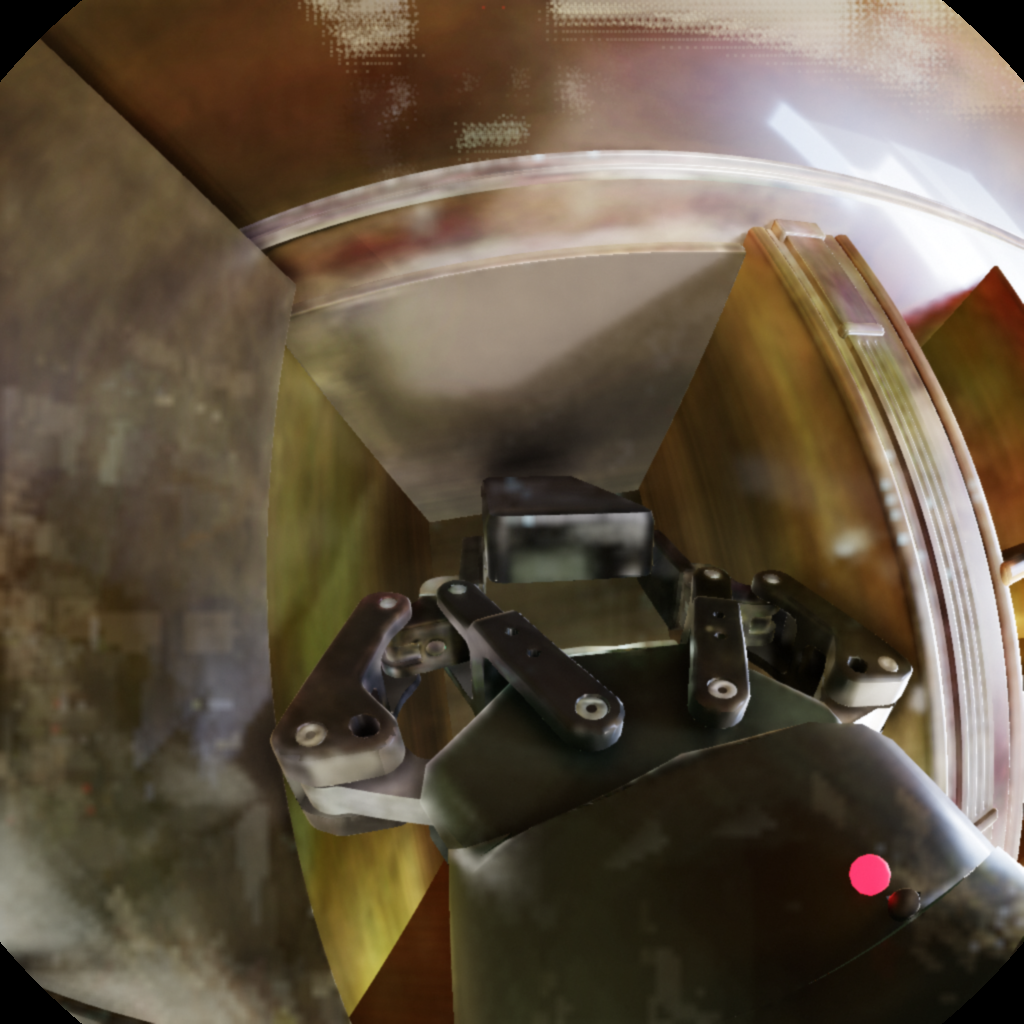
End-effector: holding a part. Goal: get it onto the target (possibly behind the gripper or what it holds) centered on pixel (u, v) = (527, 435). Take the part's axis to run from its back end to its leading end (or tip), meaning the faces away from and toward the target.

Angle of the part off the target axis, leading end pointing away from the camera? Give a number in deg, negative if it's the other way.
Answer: -27
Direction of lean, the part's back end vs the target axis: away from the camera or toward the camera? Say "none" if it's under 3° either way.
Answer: Away
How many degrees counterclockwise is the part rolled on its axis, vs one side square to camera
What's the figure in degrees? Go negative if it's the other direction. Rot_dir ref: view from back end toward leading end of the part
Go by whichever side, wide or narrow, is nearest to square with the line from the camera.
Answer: -9
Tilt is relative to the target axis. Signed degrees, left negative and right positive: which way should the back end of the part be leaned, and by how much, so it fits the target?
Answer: +9°
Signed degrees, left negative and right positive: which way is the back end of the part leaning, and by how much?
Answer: -9°
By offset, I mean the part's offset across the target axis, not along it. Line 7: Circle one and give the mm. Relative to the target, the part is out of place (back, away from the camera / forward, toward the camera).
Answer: Forward, toward the camera, 14 mm
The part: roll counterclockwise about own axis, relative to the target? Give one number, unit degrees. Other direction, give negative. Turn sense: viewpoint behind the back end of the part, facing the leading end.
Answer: -7
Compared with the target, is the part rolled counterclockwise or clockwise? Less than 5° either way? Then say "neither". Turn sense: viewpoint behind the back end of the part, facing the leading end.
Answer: Clockwise
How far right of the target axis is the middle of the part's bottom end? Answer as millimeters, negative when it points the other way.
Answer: +4
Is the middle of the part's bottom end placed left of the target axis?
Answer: No
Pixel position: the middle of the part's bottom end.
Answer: (545, 487)
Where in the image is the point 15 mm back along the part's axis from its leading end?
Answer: (545, 519)
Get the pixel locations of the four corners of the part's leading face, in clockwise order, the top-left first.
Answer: (482, 477), (573, 475), (655, 507), (489, 512)
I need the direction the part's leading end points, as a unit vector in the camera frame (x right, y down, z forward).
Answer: [-0.01, -0.99, -0.16]
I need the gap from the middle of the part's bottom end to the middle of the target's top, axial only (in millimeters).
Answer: 35
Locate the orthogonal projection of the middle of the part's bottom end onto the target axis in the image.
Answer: (538, 498)
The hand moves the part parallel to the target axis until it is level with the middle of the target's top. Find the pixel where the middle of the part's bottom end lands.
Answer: (533, 421)
